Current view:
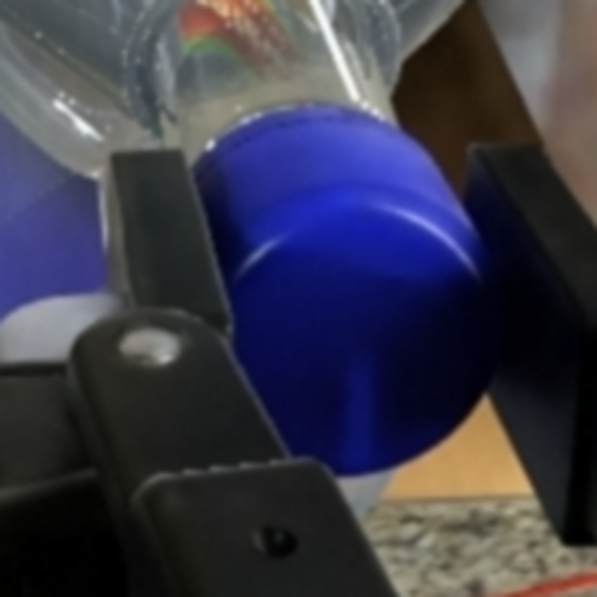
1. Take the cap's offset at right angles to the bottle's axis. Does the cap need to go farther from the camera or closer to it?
Closer to the camera, by 2 mm.
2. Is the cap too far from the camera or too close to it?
Too far from the camera, by 2 mm.
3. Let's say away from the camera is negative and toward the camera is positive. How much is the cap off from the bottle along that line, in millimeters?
-2 mm
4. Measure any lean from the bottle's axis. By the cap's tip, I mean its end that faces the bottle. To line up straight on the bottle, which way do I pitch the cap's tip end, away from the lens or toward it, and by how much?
Toward the lens, 17°
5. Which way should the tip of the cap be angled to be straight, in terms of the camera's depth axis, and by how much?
Toward the camera, 17°
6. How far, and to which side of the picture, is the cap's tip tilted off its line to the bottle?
4° to the left
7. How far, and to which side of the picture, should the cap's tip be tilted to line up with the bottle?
4° to the right
